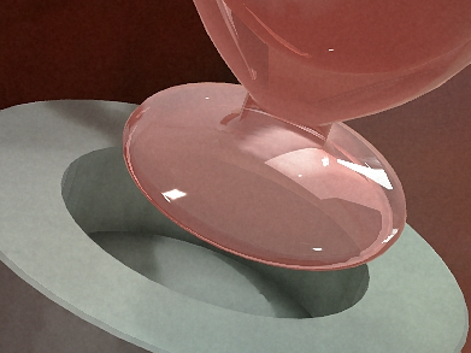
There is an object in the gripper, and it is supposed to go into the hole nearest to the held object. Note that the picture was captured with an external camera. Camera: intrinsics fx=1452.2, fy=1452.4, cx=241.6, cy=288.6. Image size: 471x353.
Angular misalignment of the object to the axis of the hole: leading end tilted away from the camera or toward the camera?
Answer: away
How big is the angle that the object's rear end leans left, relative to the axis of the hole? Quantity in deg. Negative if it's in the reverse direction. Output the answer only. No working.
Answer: 1.0
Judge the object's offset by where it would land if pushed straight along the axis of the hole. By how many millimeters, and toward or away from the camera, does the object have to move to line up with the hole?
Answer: 15 mm toward the camera.
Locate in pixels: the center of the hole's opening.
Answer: (218, 225)
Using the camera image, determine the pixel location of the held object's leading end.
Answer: (263, 181)
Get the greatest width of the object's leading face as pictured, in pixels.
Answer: 291 px
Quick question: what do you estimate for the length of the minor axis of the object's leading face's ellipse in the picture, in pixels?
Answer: 154 px
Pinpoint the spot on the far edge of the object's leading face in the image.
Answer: (287, 114)
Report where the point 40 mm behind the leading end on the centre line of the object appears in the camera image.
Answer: (325, 10)
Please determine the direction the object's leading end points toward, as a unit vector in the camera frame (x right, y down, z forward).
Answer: [-0.28, 0.76, 0.59]
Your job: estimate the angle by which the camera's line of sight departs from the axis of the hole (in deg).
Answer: 64.7°
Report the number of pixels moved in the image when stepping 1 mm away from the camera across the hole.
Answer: 2.2
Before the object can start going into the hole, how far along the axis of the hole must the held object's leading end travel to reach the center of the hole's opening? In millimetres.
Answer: 6 mm
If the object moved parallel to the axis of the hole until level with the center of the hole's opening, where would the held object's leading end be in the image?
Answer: (254, 205)
